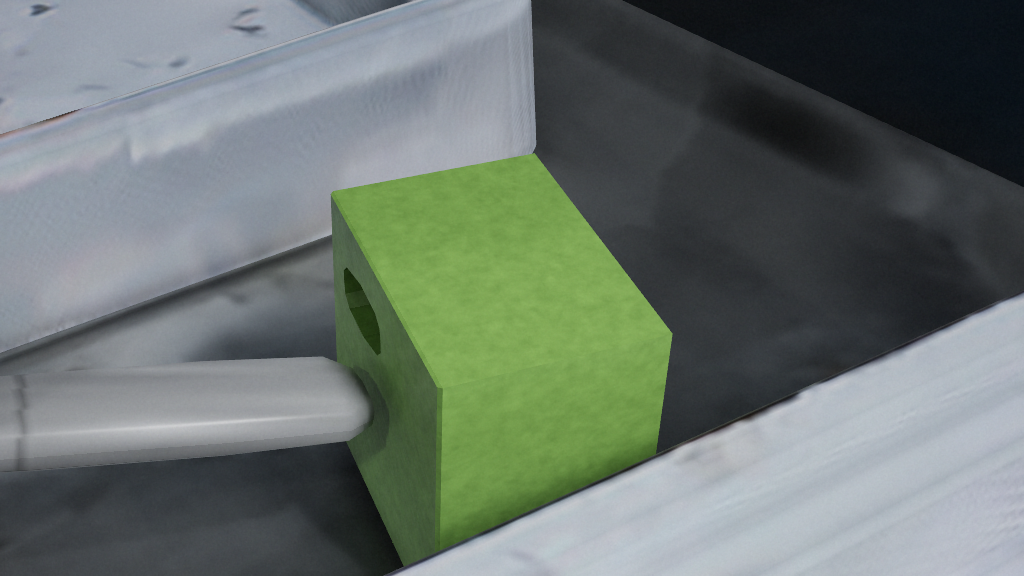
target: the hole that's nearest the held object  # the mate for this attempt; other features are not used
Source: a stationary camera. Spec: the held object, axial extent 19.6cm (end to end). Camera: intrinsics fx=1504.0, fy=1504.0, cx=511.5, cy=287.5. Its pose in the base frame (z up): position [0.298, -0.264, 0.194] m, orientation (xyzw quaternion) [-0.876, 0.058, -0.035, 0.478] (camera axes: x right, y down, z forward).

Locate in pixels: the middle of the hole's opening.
(361, 310)

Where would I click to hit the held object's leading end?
(365, 395)

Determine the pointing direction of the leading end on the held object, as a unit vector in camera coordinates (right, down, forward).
[0.90, -0.04, 0.44]

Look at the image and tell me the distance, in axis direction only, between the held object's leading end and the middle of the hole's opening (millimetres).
3.0

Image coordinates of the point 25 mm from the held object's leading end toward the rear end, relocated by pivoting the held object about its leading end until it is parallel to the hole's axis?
(224, 429)

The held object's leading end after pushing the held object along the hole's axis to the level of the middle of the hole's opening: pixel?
(382, 392)

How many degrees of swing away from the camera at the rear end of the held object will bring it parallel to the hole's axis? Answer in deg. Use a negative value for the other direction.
8

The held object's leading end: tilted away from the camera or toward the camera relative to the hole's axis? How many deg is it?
8° away

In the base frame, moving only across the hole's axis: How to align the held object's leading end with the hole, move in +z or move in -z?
+z

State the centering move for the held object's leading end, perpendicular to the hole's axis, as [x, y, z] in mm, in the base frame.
[-2.5, 9.6, 10.9]

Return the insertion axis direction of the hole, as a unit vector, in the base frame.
[0.97, 0.25, 0.00]

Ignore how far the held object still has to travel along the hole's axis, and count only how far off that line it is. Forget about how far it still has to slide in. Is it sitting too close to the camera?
Yes

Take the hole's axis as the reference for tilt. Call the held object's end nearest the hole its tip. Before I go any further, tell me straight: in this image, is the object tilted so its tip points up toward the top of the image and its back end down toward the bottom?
No

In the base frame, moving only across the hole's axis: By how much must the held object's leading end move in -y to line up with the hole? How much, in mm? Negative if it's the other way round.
-9.6
